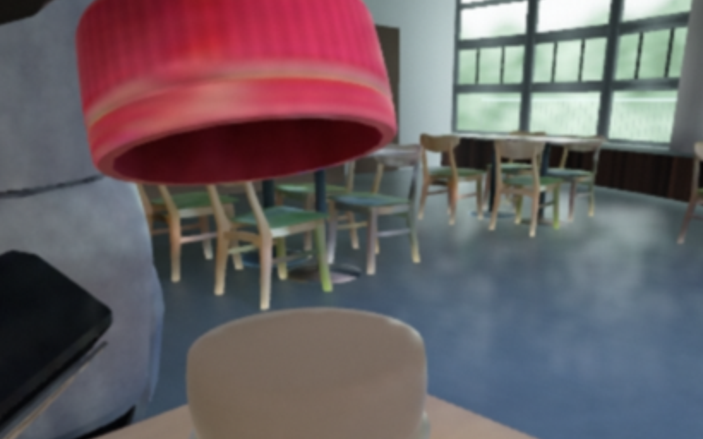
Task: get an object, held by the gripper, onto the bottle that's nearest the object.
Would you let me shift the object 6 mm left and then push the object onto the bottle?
Not yet. That move goes the wrong way. Swing the object's tail end 6.9° right and 15.9° toward the camera, pivoting on its bottom. Shift the object 6 mm right. Then slide it straight on.
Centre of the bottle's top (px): [309, 343]
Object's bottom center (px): [254, 156]
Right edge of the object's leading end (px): [395, 139]
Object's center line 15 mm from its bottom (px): [234, 48]
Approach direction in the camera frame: [-0.02, 0.94, 0.34]
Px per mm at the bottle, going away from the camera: 2.3
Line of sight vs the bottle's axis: 68.5°
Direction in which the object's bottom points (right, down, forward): [0.16, 0.98, 0.10]
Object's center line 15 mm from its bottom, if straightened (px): [246, 40]
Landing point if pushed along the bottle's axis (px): [268, 346]
